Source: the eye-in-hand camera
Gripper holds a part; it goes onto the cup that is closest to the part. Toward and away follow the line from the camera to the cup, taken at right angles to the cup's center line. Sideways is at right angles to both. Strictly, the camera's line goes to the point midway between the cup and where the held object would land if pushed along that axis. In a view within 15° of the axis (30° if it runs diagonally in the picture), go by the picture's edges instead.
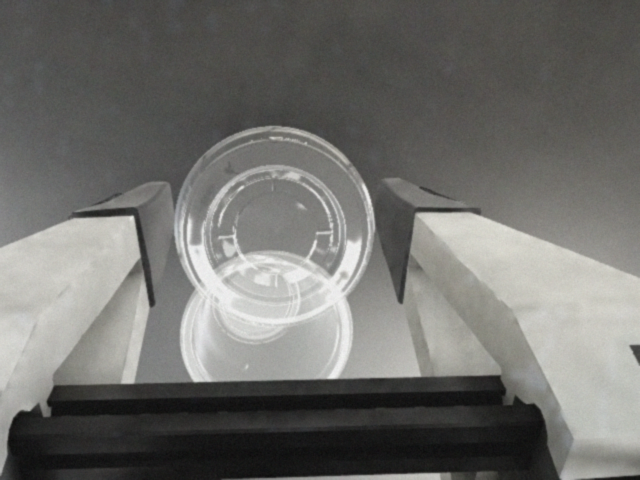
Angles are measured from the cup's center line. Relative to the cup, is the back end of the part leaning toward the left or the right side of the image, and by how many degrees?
Toward the left side, 6 degrees
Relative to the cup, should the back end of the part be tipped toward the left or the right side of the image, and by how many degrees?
Toward the right side, 6 degrees
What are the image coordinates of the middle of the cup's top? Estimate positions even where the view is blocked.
[268, 336]
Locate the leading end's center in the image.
[275, 229]
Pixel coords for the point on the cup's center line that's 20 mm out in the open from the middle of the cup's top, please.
[278, 365]
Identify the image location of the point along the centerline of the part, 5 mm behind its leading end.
[275, 233]
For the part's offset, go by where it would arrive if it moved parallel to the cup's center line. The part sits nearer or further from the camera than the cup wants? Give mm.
Nearer, 26.1 mm.
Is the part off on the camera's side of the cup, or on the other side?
the camera's side
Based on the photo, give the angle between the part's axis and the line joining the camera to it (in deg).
10
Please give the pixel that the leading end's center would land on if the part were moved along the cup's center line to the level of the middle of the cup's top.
[272, 224]
